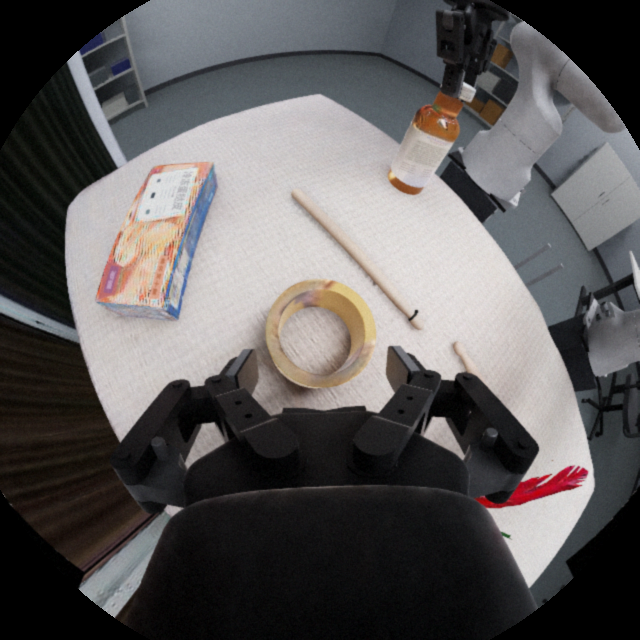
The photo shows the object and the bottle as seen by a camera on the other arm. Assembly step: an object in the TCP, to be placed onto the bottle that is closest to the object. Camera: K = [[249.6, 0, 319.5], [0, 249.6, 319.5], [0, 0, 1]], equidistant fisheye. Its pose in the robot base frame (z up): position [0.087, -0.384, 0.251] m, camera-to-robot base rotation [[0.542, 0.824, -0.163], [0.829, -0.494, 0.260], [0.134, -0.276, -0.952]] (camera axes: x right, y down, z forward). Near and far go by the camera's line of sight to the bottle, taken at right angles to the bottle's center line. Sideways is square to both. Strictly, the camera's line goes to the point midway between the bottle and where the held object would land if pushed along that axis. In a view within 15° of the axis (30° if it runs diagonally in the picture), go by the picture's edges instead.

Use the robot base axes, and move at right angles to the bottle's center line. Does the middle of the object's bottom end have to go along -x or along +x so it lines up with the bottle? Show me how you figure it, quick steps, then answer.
Move right ≈ -2.3 mm, along [0.89, 0.46, 0.00]
Move to the far side ≈ 2.7 mm, along [-0.46, 0.89, 0.00]
x: -2.3 × 0.89 + 2.7 × -0.46 = -3.3 mm
So: -x

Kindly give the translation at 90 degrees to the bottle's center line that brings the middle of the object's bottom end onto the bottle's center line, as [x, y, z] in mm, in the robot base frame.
[-3.3, 1.3, 0.0]

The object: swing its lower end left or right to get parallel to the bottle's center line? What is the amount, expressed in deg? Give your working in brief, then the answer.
Lower end at [455, 94]
10 mm back along its center line: [458, 88]
If it were straight, that would be at [459, 88]
The difference has a component of 0.6 px left
At about 0.86 px/mm, that's 0.6 / 0.86 = 0.7 mm
Its top leans asin(0.7 / 10) = 4° that way, so its lower end points right
So: left, 4 deg

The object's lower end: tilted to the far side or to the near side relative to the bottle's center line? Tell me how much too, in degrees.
near side, 2 deg

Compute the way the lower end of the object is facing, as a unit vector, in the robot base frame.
[0.08, 0.00, -1.00]

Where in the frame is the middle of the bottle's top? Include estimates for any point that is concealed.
[451, 98]

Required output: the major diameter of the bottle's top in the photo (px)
28 px

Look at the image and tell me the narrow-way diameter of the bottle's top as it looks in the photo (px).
5 px

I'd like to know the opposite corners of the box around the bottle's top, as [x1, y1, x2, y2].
[439, 91, 463, 105]

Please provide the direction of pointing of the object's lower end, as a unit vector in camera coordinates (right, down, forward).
[-0.09, 0.34, 0.94]

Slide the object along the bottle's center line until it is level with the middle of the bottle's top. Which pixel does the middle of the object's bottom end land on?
[453, 99]
